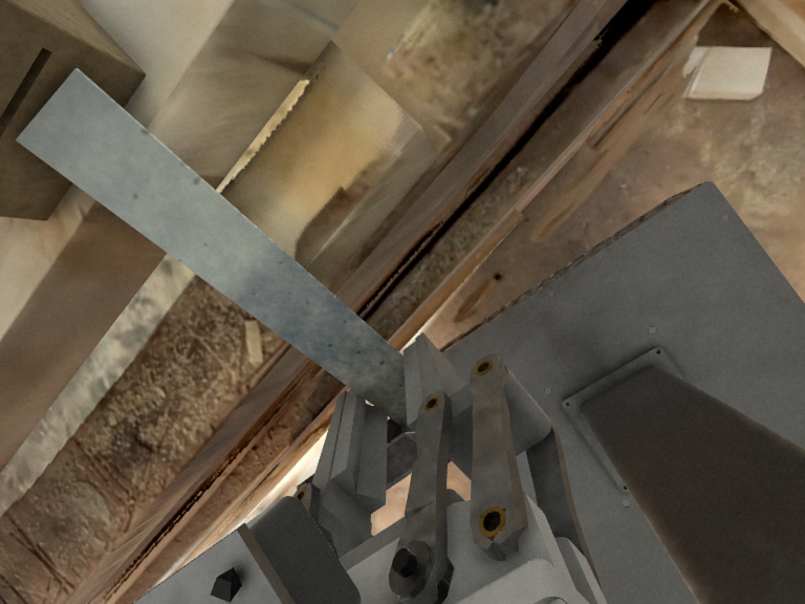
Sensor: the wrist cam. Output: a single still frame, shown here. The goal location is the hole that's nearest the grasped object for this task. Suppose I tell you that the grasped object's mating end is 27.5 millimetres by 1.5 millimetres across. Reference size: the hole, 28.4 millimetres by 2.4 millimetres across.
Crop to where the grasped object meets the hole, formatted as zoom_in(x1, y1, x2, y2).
zoom_in(0, 0, 430, 430)
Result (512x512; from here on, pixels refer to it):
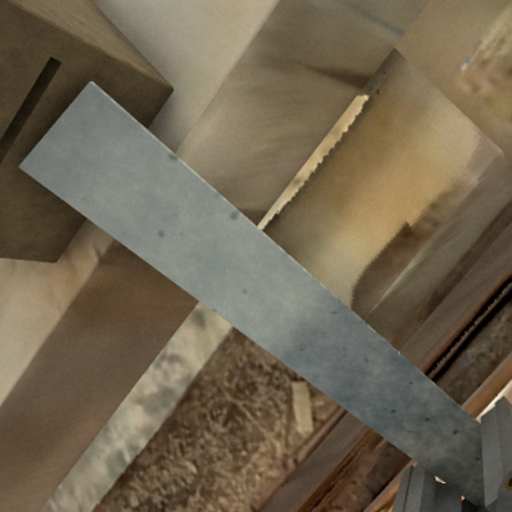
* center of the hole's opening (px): (24, 112)
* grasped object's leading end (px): (54, 125)
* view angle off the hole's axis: 41 degrees
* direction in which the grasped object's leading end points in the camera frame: [-0.62, -0.61, -0.50]
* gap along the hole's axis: 3.1 mm
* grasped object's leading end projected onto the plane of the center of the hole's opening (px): (46, 115)

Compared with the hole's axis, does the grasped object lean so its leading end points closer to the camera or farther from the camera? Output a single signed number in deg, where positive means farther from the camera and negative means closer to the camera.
-34

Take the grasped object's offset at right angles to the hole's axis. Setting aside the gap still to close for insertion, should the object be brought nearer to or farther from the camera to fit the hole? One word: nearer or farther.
nearer

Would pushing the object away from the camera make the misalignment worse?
Yes

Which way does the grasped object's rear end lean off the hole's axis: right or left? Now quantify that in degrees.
12 degrees right

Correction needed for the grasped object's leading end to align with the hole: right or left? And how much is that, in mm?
3.0 mm left

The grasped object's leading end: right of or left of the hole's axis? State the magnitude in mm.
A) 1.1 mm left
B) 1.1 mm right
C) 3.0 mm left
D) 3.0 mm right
D

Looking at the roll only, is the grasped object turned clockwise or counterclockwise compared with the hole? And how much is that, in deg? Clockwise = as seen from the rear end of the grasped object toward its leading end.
0 degrees
